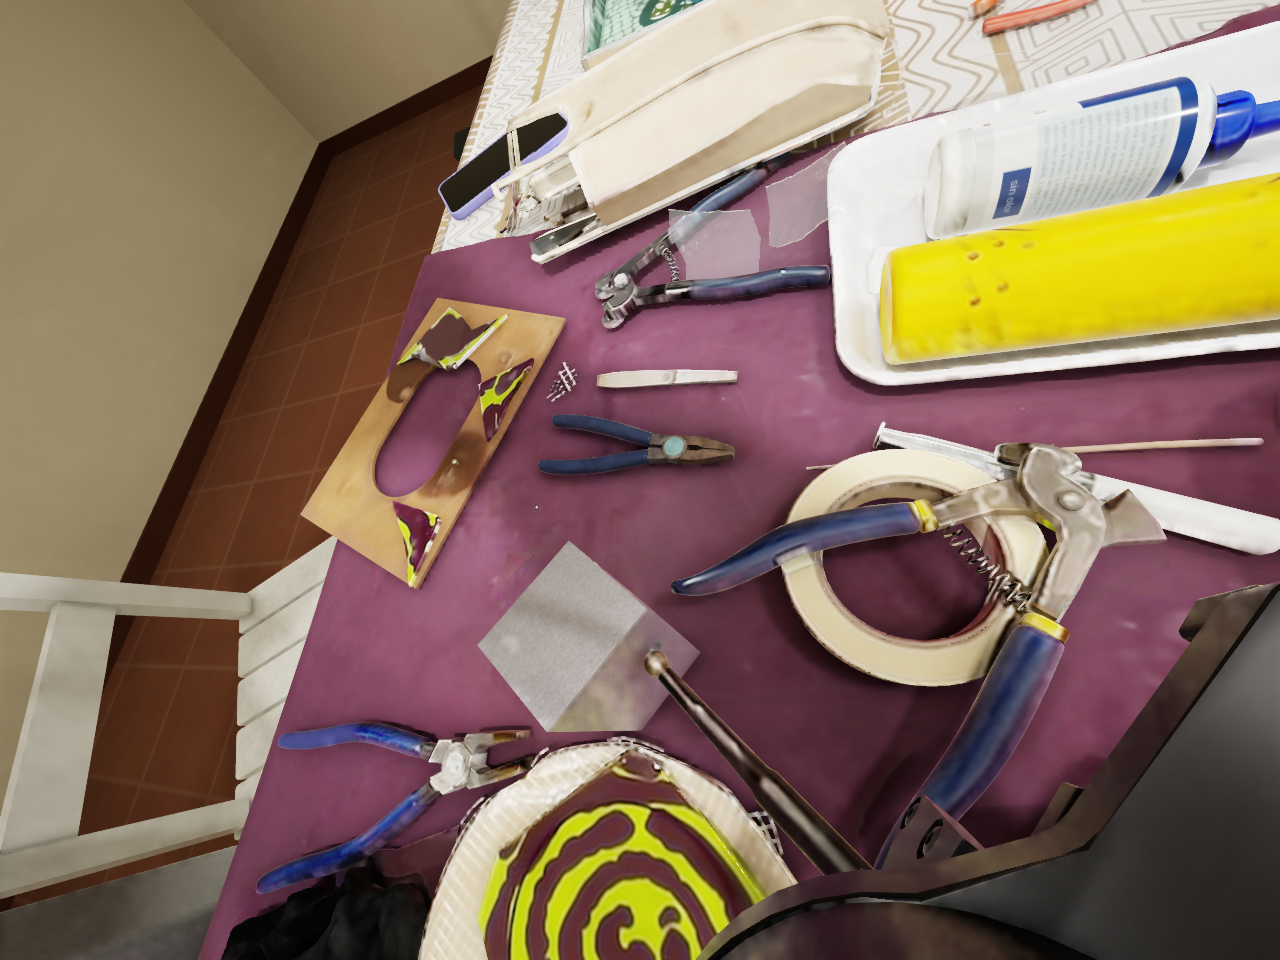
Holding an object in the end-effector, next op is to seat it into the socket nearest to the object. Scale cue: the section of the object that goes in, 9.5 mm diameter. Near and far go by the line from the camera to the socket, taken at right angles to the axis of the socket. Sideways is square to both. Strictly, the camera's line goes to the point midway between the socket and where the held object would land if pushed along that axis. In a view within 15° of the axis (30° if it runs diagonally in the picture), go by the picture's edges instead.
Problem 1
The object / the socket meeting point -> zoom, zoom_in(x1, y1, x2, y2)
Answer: zoom_in(600, 600, 740, 740)
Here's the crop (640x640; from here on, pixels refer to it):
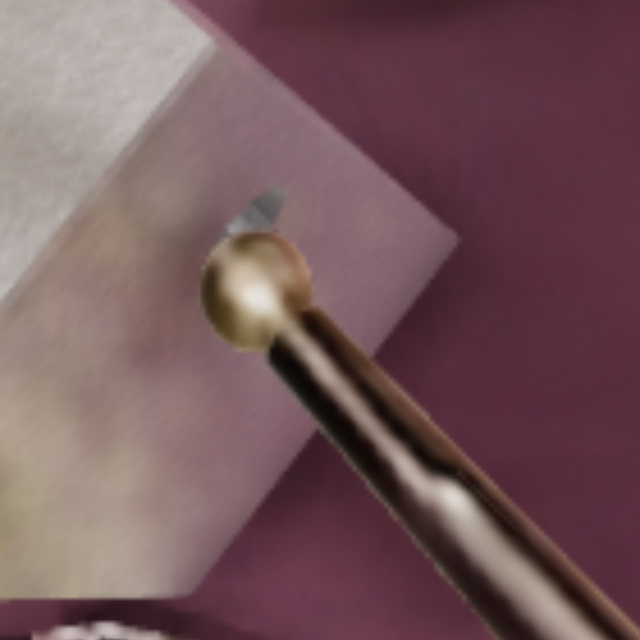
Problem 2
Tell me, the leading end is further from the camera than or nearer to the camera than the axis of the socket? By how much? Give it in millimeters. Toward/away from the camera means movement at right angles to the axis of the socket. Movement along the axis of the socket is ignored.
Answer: nearer, 10.1 mm
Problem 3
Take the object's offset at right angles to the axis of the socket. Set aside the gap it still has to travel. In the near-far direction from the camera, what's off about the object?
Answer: It's too near the camera.
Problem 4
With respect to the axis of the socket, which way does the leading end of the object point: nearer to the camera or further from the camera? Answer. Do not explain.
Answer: further
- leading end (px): (220, 252)
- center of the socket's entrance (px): (243, 237)
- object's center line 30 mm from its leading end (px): (469, 517)
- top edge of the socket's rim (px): (284, 187)
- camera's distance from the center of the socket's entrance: 20.2 cm
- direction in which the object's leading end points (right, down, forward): [-0.61, -0.41, 0.68]
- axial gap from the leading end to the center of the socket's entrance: 2.3 mm
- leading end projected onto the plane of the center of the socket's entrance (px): (201, 234)
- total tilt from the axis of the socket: 12°
